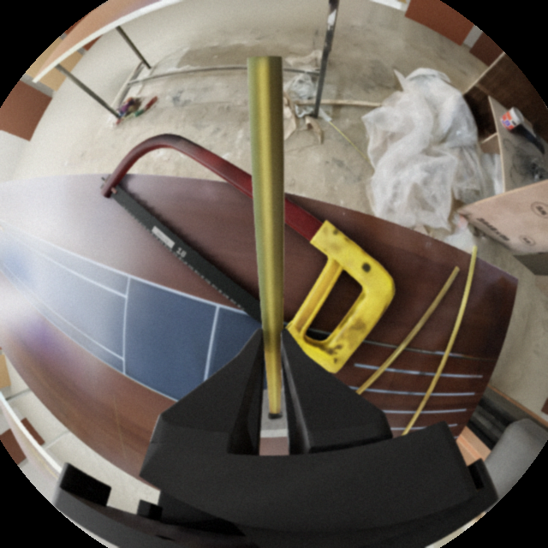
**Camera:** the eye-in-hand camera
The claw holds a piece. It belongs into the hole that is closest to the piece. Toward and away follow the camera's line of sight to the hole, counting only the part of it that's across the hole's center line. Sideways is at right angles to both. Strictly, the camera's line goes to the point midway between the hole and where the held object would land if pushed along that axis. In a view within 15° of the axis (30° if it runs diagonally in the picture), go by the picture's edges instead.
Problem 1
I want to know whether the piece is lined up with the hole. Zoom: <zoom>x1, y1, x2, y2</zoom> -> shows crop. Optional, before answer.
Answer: <zoom>230, 370, 330, 470</zoom>
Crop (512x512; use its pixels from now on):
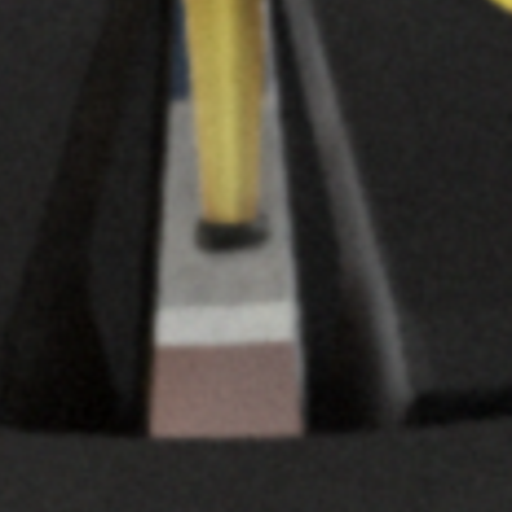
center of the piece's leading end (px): (230, 211)

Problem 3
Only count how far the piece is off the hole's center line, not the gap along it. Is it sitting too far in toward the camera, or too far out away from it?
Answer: Too far in toward the camera

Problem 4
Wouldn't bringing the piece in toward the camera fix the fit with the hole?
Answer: No
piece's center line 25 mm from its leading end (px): (228, 169)

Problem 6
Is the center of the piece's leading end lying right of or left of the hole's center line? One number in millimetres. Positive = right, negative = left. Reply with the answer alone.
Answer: 1
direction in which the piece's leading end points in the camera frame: [0.01, 0.80, 0.59]
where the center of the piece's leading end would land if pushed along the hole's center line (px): (245, 242)

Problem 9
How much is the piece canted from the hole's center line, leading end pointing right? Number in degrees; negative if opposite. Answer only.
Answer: -7

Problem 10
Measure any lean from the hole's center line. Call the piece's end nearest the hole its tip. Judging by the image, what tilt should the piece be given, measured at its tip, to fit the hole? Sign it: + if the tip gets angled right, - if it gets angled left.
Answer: 7°
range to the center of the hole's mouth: 24.2 cm

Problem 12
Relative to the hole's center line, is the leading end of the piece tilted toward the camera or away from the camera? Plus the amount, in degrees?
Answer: 15° away

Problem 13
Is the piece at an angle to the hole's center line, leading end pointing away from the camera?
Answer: yes
